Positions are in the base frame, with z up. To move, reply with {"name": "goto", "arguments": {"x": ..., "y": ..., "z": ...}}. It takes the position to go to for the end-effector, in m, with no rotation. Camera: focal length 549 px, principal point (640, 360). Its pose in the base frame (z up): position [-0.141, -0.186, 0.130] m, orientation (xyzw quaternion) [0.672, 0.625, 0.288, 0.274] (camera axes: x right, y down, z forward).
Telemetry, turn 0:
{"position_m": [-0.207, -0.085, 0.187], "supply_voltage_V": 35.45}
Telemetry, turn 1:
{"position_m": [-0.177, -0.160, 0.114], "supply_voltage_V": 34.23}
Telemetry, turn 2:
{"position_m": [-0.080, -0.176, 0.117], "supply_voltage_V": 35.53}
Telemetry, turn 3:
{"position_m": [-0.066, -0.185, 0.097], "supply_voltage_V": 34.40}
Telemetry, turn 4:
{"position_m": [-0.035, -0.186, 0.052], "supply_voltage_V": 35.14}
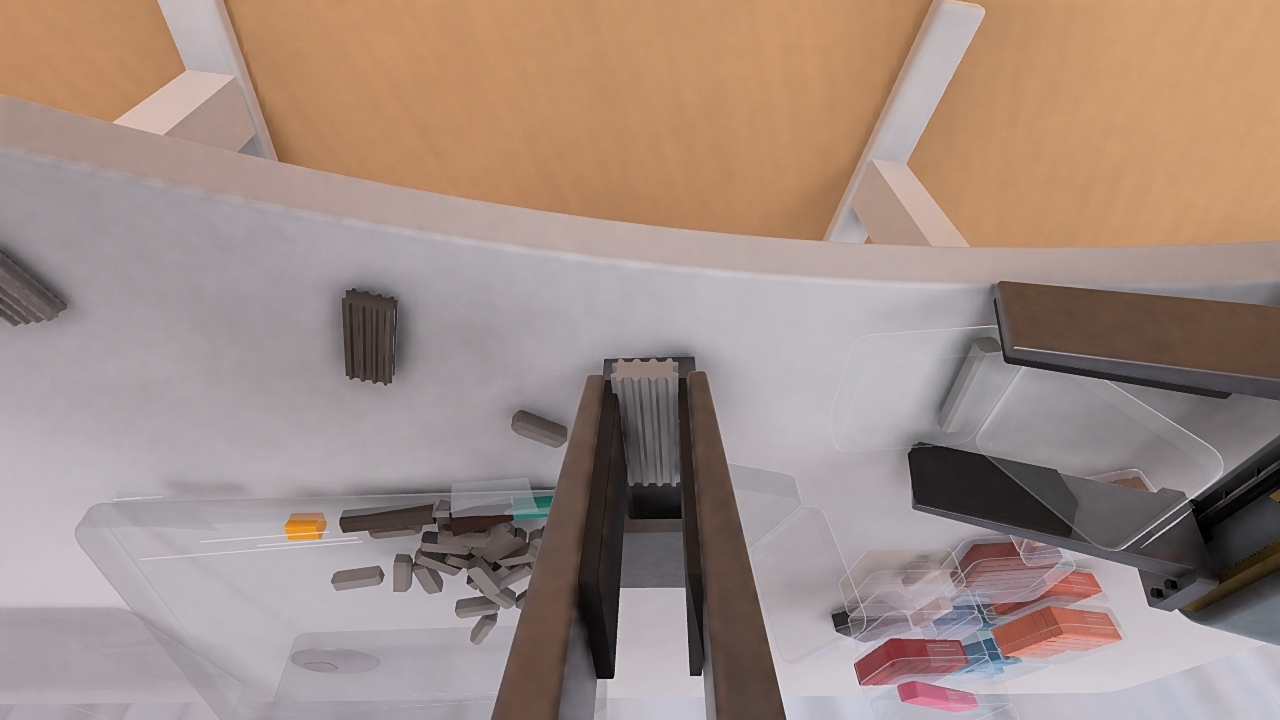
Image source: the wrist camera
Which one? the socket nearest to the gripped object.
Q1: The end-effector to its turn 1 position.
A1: {"name": "goto", "arguments": {"x": -0.177, "y": -0.160, "z": 0.114}}
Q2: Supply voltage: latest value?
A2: 35.14 V
